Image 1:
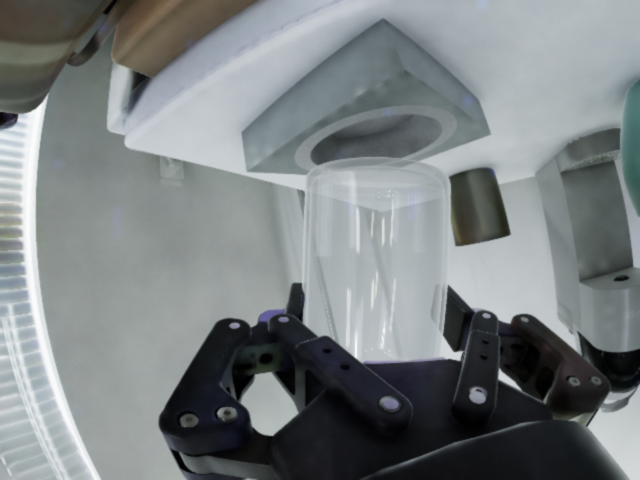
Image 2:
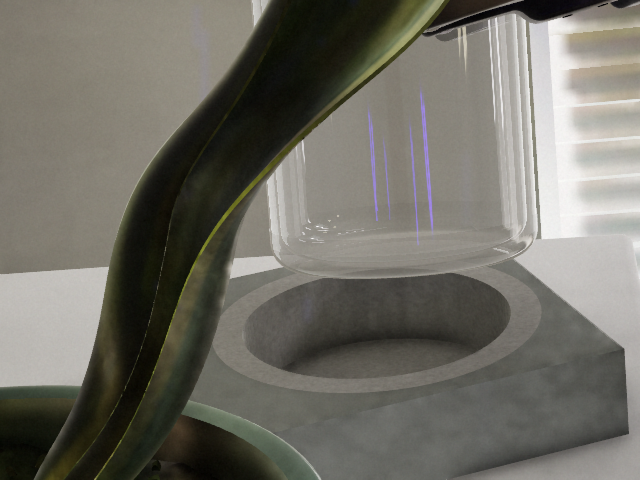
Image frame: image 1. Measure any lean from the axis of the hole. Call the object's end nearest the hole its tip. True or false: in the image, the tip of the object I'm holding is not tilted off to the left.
True
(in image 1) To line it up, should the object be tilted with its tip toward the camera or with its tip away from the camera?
Tilt it 2° with its tip away from the camera.
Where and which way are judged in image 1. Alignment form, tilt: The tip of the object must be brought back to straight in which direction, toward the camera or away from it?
The tip must be brought back 2° away from the camera.
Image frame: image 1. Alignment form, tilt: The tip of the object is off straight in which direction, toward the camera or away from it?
The tip is off straight by 2° toward the camera.
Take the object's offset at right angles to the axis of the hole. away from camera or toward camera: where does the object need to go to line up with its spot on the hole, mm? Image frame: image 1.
away from camera, 9.4 mm
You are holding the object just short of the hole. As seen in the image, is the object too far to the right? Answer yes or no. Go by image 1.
No
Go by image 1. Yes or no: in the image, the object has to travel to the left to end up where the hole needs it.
No
